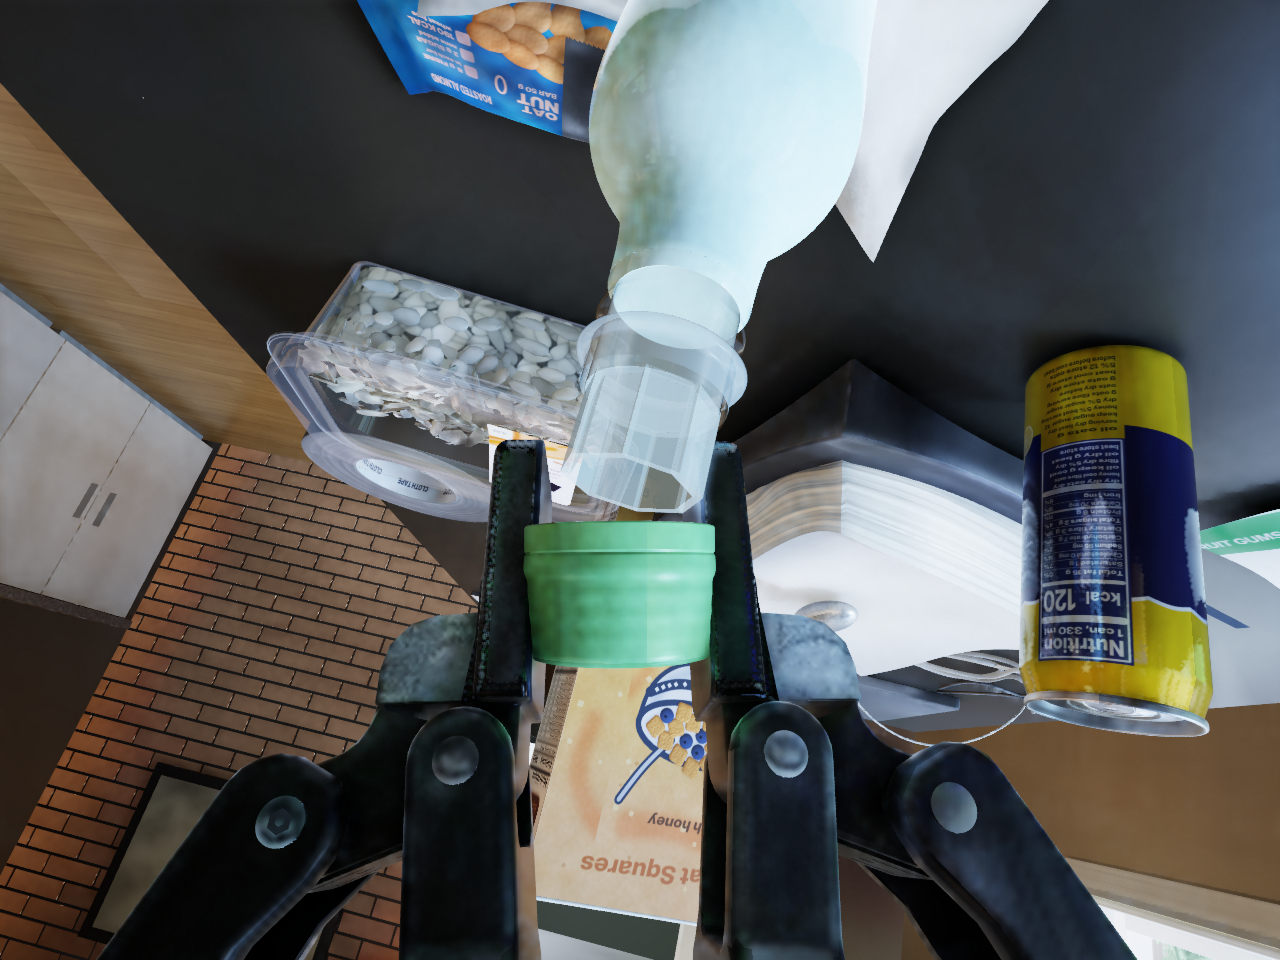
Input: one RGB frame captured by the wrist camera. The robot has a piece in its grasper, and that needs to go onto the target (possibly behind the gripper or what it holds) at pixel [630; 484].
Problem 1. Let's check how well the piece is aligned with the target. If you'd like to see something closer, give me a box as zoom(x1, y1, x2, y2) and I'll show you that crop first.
zoom(470, 360, 820, 710)
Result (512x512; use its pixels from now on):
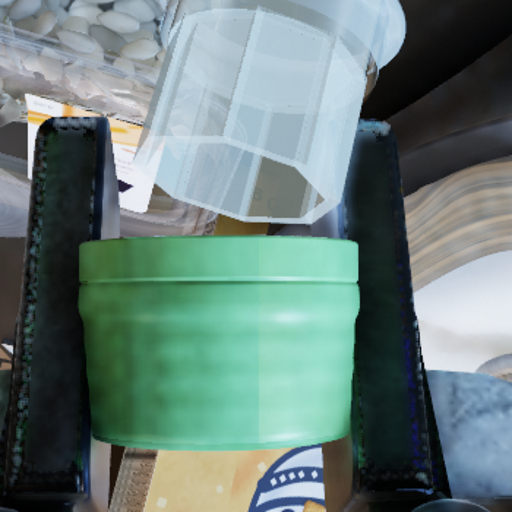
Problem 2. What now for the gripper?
Tilt the piece's back end 15° left and 14° toward the camera, pivoting on its leading end. Then push it straight on.
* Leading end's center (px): (219, 244)
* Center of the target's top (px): (234, 182)
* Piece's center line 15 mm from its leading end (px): (219, 407)
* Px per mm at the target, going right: 10.3
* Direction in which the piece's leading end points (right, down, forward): [-0.01, -0.99, 0.13]
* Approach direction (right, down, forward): [0.23, -0.90, 0.37]
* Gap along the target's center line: 6.6 mm
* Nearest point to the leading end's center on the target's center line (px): (217, 245)
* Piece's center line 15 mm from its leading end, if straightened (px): (178, 401)
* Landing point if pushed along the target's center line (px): (235, 180)
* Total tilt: 20°
